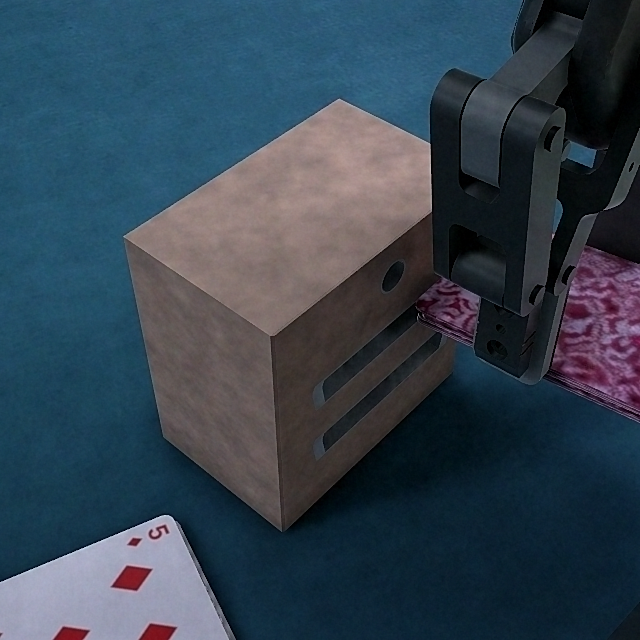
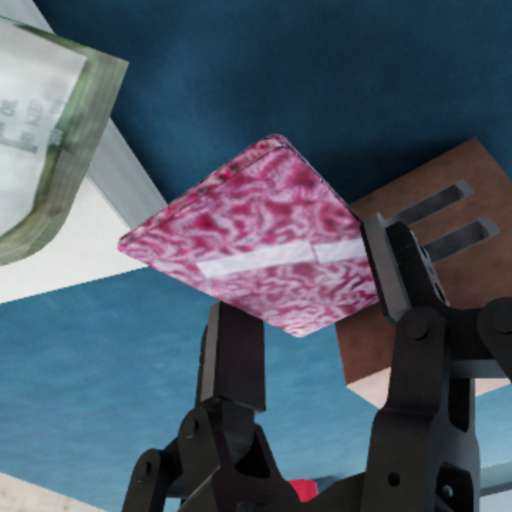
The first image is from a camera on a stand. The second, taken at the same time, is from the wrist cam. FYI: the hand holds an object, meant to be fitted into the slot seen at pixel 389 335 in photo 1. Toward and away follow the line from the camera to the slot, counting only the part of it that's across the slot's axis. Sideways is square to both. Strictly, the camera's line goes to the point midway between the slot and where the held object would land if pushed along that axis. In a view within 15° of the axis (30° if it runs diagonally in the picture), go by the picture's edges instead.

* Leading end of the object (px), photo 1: (461, 265)
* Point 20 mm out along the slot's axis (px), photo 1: (439, 366)
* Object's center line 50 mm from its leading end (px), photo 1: (603, 322)
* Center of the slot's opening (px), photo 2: (415, 260)
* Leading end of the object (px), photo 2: (353, 306)
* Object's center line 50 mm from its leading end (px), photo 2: (281, 256)
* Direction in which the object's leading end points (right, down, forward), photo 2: [0.51, 0.46, 0.73]
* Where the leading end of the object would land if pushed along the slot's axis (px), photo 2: (357, 310)
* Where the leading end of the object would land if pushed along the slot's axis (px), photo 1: (451, 259)
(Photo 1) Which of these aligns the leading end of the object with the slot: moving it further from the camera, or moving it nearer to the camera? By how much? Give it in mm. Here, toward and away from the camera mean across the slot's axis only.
Nearer, 11.8 mm
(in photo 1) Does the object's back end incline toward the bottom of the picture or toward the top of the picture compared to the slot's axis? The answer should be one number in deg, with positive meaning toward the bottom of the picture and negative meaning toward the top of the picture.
-6.5
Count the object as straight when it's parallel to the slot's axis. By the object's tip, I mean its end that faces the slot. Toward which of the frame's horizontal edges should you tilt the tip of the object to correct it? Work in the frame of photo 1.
Toward the top edge
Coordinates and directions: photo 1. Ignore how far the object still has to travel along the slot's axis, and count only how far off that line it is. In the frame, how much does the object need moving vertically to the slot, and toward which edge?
31.2 mm, toward the bottom edge
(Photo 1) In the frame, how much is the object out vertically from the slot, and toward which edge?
31.2 mm, toward the top edge
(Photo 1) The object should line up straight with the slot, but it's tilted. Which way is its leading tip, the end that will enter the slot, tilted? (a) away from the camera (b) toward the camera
a
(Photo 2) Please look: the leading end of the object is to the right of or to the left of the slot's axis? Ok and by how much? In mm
Left, 33.3 mm
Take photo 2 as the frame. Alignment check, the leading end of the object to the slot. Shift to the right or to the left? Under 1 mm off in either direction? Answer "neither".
Right
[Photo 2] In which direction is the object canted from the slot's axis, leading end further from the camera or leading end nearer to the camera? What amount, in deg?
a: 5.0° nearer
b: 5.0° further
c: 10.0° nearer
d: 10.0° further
b
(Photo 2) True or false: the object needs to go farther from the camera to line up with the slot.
True
